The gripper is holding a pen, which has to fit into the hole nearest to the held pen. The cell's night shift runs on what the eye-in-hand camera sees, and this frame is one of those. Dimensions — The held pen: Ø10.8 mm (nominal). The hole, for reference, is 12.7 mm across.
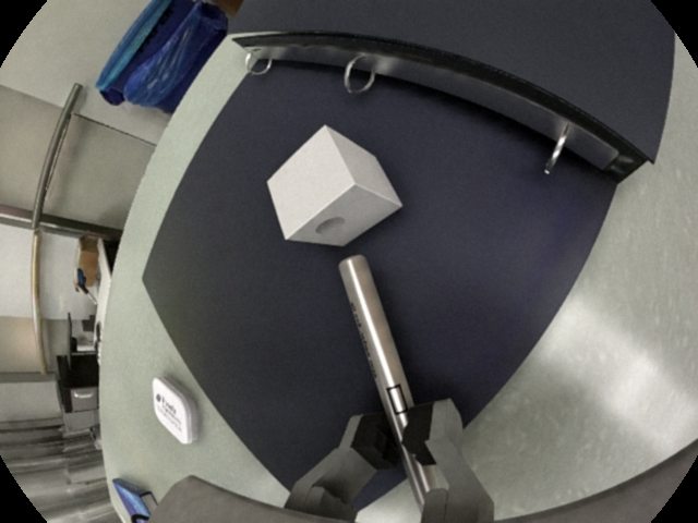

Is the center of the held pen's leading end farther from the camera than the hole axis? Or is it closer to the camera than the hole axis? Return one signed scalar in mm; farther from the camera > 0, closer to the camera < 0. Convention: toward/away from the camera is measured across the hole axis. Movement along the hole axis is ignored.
-1.6
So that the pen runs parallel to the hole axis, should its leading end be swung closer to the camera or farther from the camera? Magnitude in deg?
0°
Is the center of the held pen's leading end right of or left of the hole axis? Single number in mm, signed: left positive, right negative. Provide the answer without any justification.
-2.4
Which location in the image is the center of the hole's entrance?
(330, 225)
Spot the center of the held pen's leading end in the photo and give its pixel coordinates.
(351, 260)
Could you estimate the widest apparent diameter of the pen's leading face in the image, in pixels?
28 px
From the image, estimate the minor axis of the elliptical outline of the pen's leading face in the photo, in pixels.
8 px
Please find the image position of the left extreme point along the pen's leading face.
(338, 264)
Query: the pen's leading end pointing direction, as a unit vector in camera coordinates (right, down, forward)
[-0.30, -0.91, 0.28]
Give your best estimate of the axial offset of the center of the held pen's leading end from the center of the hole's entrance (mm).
17.4 mm
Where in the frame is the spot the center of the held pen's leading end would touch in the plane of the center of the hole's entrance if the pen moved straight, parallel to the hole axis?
(335, 222)
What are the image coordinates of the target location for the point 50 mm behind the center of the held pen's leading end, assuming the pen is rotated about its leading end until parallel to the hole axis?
(403, 383)
